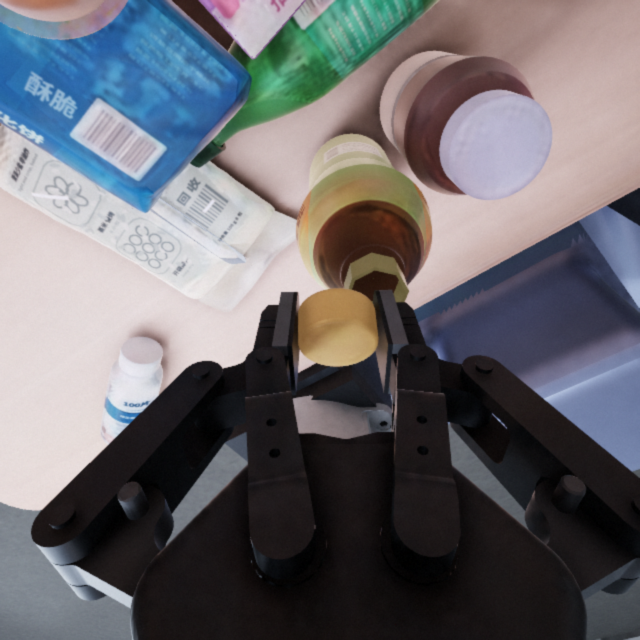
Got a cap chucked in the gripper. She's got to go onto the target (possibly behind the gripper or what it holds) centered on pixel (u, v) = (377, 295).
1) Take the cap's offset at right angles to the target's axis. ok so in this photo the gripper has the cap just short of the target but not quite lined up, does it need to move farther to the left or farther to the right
farther to the right

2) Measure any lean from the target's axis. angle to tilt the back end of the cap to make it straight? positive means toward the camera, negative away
+16°

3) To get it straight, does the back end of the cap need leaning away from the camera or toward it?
Toward the camera

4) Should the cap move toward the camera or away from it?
toward

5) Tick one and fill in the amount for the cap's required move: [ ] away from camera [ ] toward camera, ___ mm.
Toward camera, 3 mm
